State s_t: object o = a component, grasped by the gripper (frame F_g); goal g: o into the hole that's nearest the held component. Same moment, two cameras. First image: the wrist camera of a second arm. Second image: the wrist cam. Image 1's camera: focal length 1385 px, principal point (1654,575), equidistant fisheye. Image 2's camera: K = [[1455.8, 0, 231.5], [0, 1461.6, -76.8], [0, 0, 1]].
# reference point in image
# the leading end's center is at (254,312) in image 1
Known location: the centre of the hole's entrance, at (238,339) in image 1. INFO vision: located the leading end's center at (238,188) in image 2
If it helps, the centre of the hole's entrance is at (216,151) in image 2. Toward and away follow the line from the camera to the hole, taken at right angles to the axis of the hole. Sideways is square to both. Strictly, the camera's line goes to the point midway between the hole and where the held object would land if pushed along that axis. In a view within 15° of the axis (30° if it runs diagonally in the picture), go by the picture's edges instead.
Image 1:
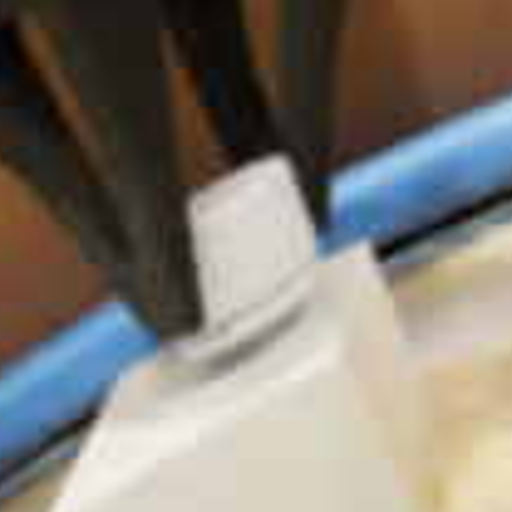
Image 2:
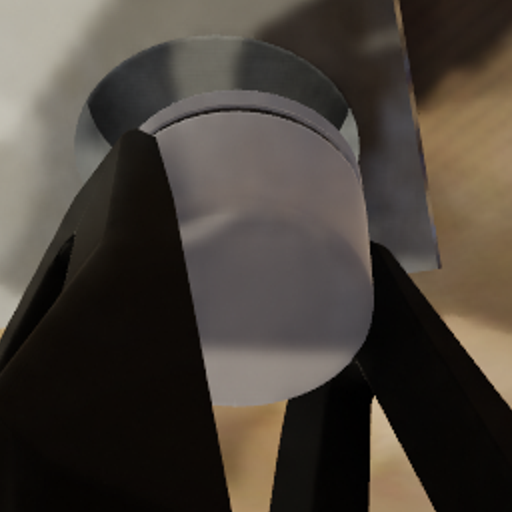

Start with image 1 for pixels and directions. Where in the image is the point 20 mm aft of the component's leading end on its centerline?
(212,206)
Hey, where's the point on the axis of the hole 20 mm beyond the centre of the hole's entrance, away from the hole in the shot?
(196,232)
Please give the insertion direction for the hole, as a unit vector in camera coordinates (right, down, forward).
[-0.02, 0.79, 0.62]
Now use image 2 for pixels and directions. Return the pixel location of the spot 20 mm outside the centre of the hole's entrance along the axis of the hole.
(213,267)
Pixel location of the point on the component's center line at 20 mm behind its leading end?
(235,306)
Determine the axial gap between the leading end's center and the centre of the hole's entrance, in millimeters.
2.4 mm
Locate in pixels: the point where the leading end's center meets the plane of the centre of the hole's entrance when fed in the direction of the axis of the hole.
(238,175)
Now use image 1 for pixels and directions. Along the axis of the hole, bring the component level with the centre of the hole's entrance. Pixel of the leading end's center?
(259,325)
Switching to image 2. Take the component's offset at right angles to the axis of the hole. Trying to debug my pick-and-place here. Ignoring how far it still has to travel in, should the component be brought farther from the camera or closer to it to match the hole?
Closer
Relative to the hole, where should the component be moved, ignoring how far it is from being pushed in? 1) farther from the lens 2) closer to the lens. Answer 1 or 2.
2
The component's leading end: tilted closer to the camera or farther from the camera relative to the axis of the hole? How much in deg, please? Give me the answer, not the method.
farther, 0.6°
